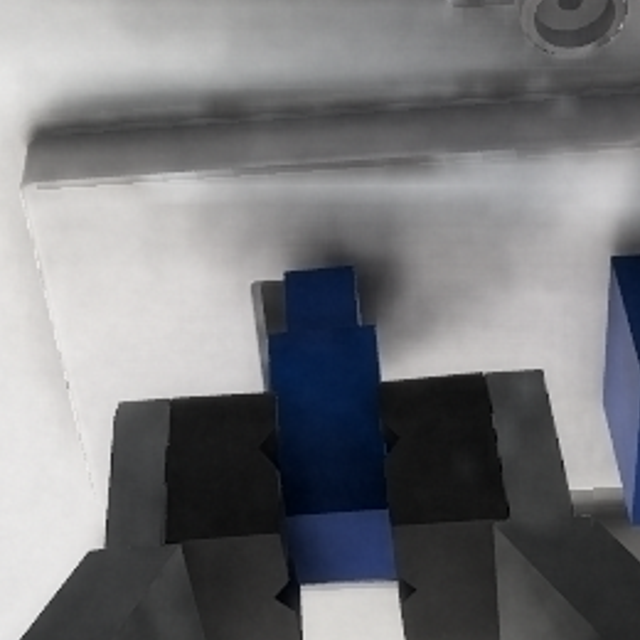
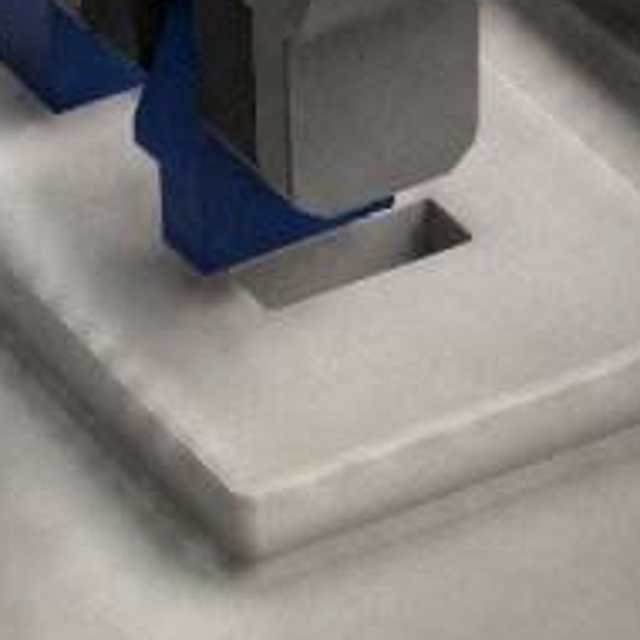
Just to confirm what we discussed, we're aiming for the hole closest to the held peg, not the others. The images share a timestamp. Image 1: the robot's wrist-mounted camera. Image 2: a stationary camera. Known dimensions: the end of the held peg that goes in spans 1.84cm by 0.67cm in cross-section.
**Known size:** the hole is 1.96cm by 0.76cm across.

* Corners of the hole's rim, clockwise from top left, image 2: (223, 267), (427, 195), (475, 237), (269, 311)
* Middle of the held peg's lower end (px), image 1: (328, 334)
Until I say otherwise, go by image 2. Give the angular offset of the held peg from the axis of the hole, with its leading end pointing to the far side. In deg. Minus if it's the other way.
-1
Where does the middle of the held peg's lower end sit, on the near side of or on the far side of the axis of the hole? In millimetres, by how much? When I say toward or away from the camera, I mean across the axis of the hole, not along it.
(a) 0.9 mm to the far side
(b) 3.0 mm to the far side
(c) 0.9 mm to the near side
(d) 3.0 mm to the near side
a
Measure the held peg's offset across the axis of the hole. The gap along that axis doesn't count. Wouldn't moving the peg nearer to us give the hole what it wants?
Yes
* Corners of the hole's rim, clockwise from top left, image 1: (249, 282), (326, 277), (339, 410), (268, 414)
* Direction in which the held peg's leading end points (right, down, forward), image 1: [0.04, -0.61, 0.79]
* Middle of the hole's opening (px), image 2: (349, 252)
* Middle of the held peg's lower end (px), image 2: (279, 222)
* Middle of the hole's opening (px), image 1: (296, 348)
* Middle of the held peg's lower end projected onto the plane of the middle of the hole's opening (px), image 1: (327, 315)
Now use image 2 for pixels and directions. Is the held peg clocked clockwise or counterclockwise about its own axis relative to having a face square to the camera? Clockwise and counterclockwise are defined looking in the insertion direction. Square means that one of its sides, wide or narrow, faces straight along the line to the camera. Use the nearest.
Counterclockwise
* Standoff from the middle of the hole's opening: 2.7 mm
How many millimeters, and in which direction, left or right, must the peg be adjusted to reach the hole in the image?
5.7 mm, right
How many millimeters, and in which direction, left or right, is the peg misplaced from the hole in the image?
5.7 mm, left
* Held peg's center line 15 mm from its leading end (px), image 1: (336, 454)
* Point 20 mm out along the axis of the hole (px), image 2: (342, 47)
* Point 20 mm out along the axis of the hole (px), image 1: (301, 507)
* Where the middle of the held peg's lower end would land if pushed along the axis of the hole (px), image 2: (280, 249)
